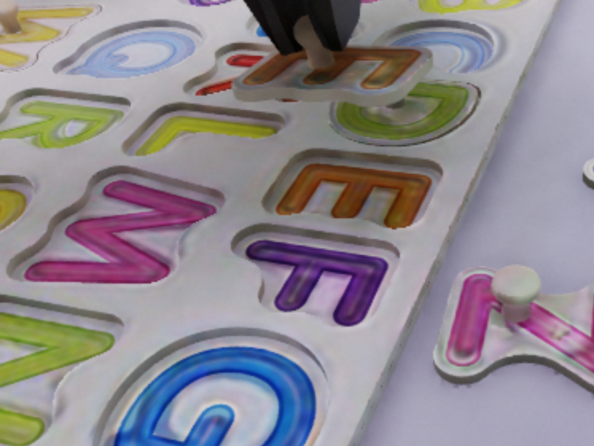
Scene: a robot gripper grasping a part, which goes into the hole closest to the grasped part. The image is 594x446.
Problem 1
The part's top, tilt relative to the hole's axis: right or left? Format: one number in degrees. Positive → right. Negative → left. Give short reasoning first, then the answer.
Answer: Bottom at [334, 79]
10 mm back along its center line: [327, 38]
If it were straight, that would be at [327, 40]
The difference has a component of 0.4 px left
At about 4.23 px/mm, that's 0.4 / 4.23 = 0.1 mm
Its top leans asin(0.1 / 10) = 1° that way, so its bottom points right
=> -1

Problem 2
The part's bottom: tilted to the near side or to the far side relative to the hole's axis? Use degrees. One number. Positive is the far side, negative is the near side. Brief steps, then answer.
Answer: Bottom at [334, 79]
10 mm back along its center line: [327, 38]
If it were straight, that would be at [327, 40]
The difference has a component of 2.5 px to the far side
At about 1.9 px/mm, that's 2.5 / 1.9 = 1.3 mm
Its top leans asin(1.3 / 10) = 7° that way, so its bottom points to the near side
=> -7

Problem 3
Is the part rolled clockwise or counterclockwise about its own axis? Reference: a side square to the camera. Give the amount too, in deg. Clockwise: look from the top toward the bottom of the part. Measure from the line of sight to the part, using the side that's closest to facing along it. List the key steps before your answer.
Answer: Across its bottom, its midline runs from [256, 76] to [419, 82]
Square to the camera, that would run from [243, 94] to [424, 65]
So it's rolled about 29° clockwise
=> Clockwise, 29 degrees

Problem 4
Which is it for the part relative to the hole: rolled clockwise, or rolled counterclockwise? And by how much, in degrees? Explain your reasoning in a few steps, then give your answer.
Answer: Across its bottom, its midline runs from [256, 76] to [419, 82]
Matched to the hole, that would run from [253, 79] to [421, 80]
So it's rolled about 4° clockwise
=> Clockwise, 4 degrees

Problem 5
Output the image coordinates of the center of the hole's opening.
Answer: [353, 185]

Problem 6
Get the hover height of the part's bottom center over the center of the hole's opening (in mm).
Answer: 31.4 mm

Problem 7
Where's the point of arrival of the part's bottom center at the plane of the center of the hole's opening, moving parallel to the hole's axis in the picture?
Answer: [352, 185]

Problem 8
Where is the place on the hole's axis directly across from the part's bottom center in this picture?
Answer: [334, 79]
